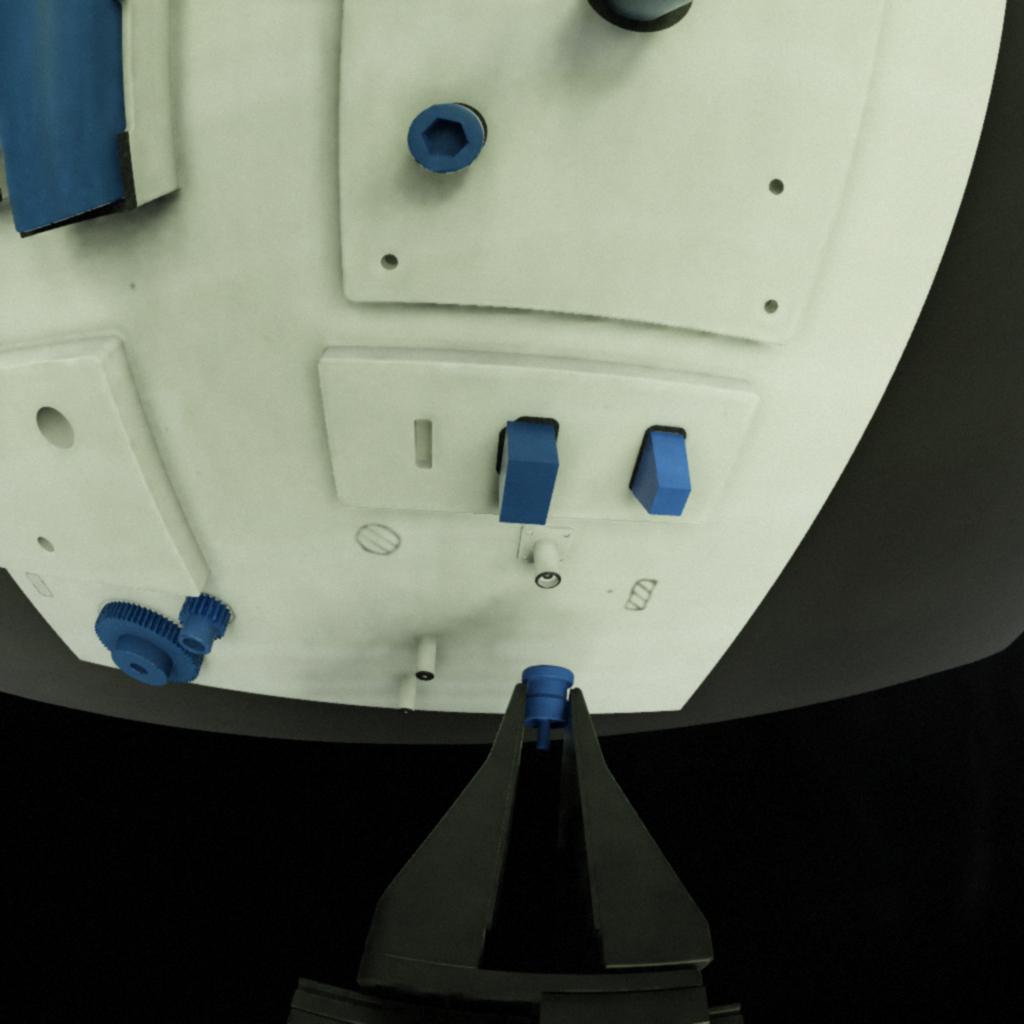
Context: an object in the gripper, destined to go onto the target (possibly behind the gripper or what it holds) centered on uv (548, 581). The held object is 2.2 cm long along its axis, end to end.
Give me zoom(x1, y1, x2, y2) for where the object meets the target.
zoom(420, 550, 670, 800)
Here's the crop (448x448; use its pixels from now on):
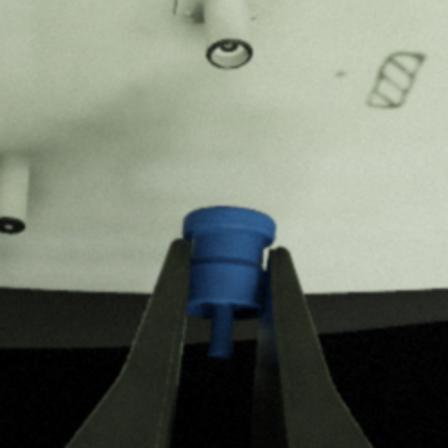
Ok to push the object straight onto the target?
Not yet. Tilt the object's rear end 7° right and 10° to the near side, pivoting on its leading end. Shift the object 2.1 mm right. Then slide it straight on.
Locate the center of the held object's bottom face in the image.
(229, 220)
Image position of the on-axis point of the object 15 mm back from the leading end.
(223, 311)
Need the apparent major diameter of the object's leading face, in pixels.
93
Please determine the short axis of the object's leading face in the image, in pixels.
29
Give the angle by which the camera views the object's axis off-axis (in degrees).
71
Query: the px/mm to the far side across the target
3.5
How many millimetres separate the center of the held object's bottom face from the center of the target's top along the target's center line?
33.5 mm
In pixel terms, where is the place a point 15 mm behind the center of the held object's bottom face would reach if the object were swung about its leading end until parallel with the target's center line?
(235, 306)
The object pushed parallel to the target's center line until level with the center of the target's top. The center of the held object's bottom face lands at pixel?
(217, 55)
